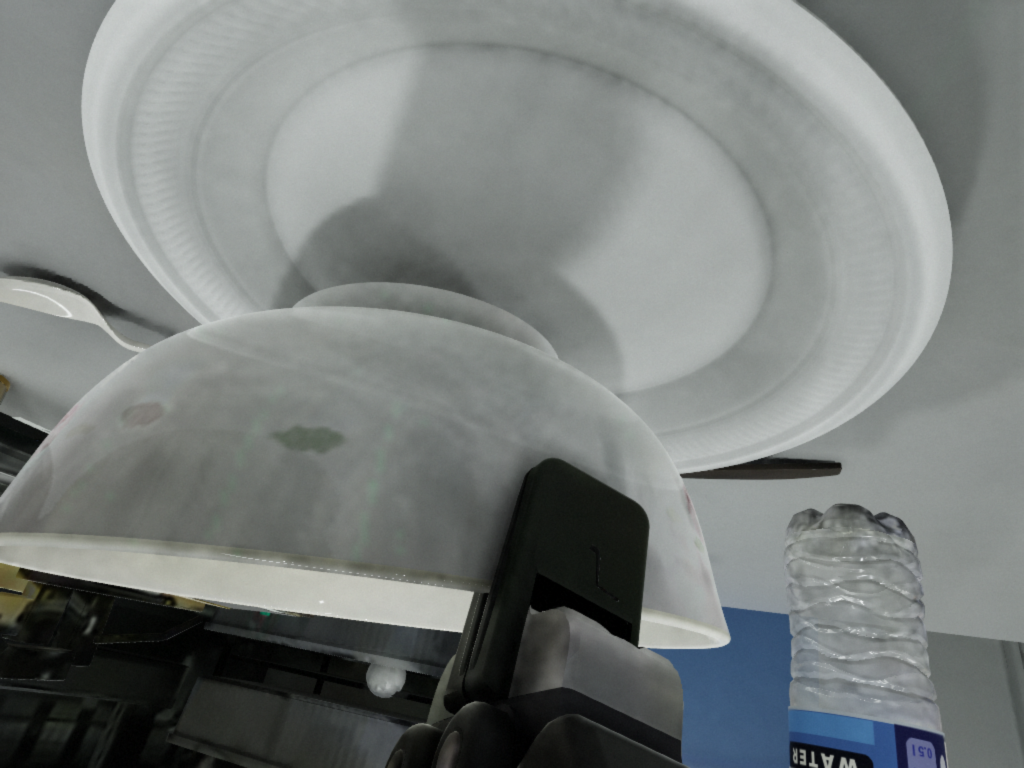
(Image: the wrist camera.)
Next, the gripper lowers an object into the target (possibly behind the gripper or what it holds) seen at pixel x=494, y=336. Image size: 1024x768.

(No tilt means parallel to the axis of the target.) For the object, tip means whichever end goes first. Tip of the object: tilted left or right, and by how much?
Left by 5°
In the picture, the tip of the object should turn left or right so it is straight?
right
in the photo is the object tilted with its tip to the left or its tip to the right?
left
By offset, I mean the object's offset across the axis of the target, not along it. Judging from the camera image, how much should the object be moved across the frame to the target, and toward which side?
18.8 mm toward the right
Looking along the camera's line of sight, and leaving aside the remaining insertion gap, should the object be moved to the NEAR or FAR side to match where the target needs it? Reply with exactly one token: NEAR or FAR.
NEAR
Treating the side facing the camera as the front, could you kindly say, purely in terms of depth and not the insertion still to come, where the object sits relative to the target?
Behind it
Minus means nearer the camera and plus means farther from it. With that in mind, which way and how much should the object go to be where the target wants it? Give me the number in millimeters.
-16.4 mm
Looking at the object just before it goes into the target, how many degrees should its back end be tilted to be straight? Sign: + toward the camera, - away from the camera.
+2°
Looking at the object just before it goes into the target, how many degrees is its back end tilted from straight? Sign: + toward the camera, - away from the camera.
-2°
